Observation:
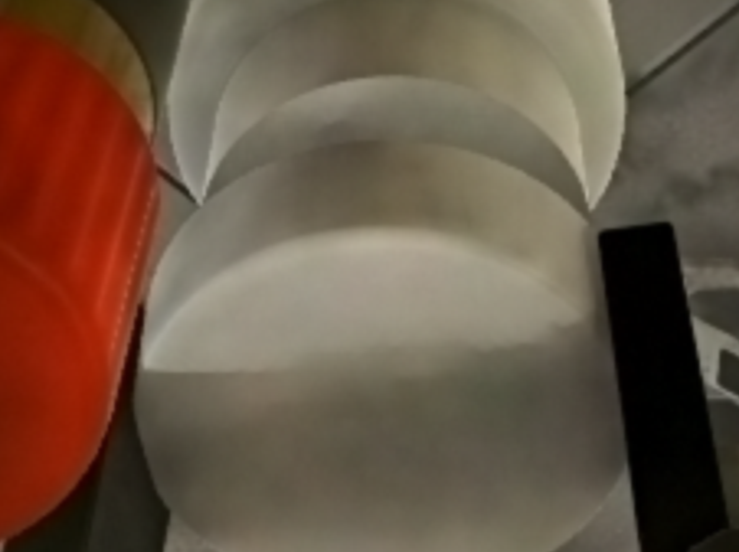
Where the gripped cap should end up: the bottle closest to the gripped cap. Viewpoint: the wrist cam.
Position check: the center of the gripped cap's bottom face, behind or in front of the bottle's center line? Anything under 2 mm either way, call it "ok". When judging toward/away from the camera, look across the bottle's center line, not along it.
behind
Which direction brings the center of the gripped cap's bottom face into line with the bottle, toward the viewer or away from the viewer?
toward
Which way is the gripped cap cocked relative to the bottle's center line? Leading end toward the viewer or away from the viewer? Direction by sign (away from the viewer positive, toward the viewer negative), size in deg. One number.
-2.8
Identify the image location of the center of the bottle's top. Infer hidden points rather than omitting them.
(395, 244)
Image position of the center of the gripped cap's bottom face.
(387, 328)
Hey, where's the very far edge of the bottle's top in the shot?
(391, 398)
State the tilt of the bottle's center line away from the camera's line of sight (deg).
37.0
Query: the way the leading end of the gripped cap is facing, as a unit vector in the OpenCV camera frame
[-0.02, -0.48, 0.88]
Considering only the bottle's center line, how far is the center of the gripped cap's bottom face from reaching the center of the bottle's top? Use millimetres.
10.3 mm
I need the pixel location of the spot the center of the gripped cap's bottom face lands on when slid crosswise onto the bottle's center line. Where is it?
(393, 308)
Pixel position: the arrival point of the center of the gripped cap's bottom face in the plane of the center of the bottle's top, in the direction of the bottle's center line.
(388, 263)
